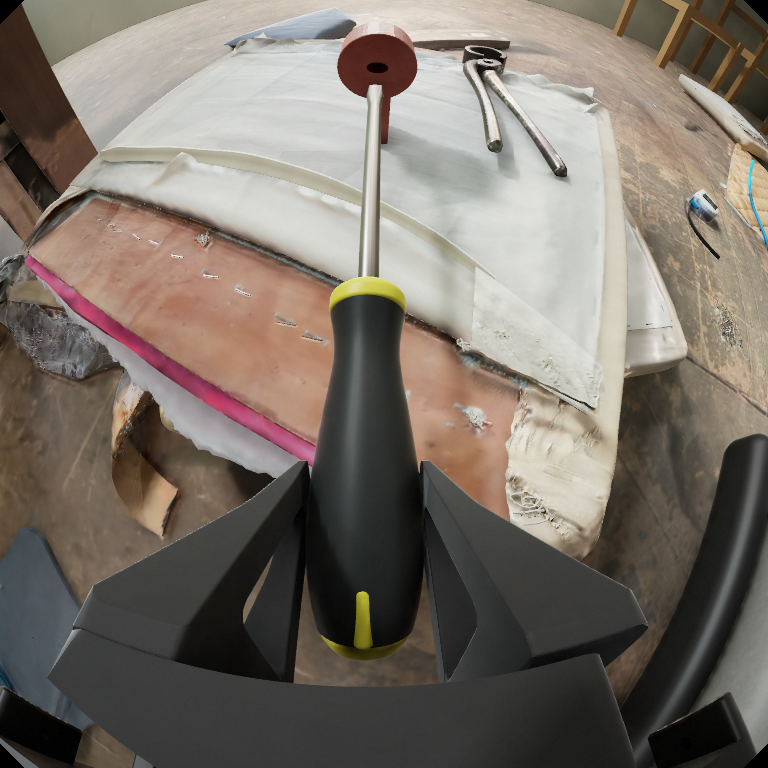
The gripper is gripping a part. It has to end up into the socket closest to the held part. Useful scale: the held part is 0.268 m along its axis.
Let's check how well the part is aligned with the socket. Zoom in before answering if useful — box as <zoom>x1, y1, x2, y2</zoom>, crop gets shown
<zoom>320, 20, 420, 120</zoom>
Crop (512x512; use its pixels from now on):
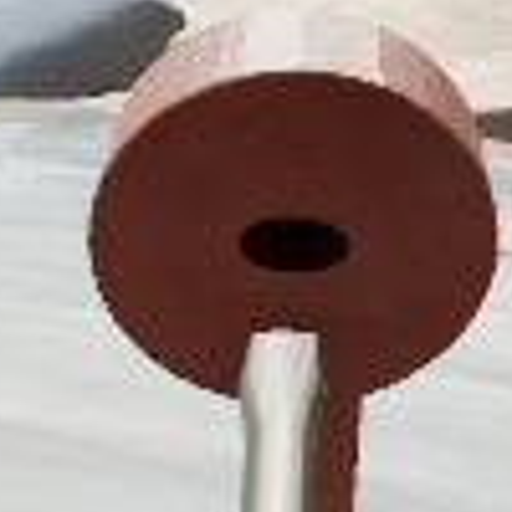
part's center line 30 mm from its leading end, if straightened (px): (281, 442)
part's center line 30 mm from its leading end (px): (279, 451)
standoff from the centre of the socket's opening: 17.8 mm
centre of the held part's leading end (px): (284, 335)
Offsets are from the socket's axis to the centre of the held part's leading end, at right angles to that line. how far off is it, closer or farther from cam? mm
farther, 5.7 mm
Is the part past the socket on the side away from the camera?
Yes
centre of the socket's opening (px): (293, 245)
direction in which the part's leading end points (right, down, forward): [0.00, -0.96, 0.28]
